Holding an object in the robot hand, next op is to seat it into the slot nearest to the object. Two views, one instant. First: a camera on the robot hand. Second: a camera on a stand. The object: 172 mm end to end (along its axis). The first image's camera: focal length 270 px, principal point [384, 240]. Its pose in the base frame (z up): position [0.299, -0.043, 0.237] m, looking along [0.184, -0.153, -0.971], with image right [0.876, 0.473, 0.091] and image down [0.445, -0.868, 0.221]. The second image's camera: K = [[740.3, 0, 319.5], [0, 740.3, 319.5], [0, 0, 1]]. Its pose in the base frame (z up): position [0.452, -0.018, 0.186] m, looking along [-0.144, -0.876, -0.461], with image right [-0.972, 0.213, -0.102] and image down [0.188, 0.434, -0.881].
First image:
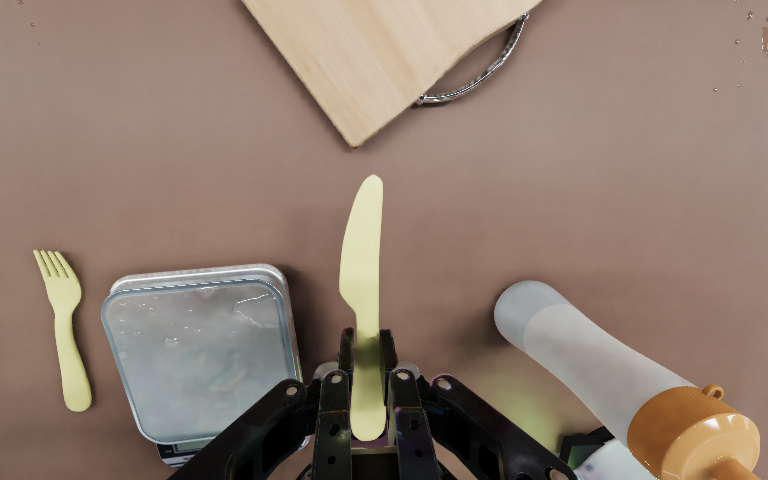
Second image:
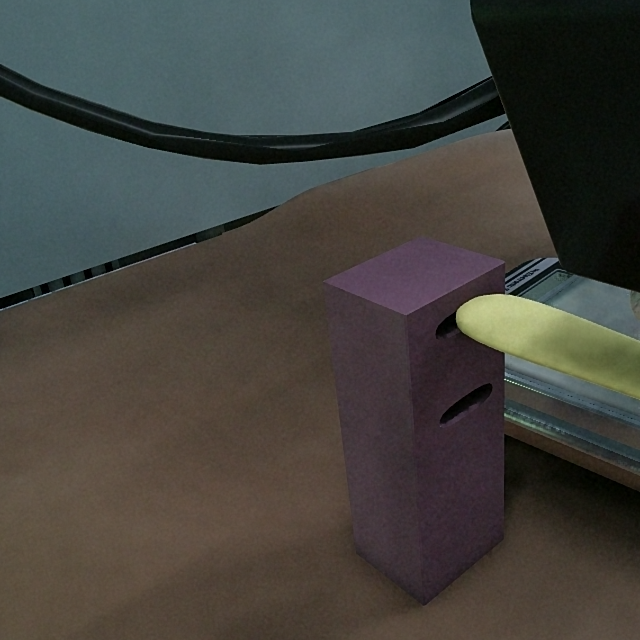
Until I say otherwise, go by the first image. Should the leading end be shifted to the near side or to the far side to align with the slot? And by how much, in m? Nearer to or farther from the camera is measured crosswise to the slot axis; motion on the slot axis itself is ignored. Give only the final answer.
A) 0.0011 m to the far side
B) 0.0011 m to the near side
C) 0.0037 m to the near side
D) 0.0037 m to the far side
D
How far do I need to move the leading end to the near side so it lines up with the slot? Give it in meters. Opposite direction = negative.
-0.0037
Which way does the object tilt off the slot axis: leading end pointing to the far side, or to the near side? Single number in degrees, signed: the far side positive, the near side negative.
0
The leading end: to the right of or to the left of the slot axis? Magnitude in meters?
0.0000 m
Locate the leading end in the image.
[368, 439]
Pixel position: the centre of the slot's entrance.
[368, 434]
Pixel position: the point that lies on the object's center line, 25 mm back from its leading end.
[368, 408]
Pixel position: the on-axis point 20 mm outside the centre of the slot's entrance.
[368, 410]
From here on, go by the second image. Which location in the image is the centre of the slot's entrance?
[464, 317]
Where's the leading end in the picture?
[465, 305]
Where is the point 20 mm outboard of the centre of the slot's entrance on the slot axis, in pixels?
[524, 340]
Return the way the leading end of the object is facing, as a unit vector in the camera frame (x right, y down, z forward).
[-0.64, -0.30, 0.71]
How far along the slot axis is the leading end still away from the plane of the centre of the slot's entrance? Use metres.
0.0001 m
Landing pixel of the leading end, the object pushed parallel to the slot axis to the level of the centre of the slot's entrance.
[464, 305]
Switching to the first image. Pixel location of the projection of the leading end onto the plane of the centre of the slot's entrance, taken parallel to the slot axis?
[368, 439]
